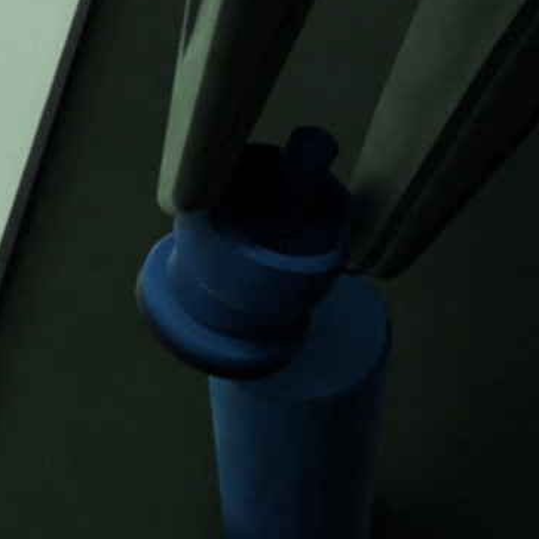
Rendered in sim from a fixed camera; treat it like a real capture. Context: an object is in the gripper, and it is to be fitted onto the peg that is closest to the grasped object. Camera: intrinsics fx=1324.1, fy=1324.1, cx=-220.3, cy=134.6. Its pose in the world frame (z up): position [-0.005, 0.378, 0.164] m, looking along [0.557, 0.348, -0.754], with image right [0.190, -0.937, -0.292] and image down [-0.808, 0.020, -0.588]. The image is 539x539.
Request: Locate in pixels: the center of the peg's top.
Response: (295, 323)
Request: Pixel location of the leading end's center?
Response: (216, 312)
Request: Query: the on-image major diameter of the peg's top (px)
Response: 190
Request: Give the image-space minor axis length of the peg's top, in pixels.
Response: 155
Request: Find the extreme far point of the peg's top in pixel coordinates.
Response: (290, 247)
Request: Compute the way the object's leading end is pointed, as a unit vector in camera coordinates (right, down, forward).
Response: [-0.09, 0.68, 0.73]
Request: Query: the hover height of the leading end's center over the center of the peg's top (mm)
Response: 7.6
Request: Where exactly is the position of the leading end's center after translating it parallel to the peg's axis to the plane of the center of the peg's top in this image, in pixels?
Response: (220, 353)
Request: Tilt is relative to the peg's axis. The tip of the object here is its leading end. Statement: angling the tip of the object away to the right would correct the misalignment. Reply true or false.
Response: true
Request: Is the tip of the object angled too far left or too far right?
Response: Too far left
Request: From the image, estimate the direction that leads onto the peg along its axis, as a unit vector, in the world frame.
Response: [0.00, 0.00, -1.00]
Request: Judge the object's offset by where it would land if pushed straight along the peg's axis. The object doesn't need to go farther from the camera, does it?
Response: Yes, it does.
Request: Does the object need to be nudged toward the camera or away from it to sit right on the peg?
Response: Away from it
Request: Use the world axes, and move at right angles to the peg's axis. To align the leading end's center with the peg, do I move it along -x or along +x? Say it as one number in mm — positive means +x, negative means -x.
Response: 3.3
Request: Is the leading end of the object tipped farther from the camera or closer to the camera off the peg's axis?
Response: closer
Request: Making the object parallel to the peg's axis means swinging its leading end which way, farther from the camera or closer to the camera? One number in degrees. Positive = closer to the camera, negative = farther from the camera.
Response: -9.1
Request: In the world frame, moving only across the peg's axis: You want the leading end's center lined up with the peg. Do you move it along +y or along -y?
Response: -y
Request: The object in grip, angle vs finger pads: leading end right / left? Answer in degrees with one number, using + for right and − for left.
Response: 0.0
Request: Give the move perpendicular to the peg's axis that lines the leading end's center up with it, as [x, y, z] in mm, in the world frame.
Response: [3.3, -6.5, 0.0]
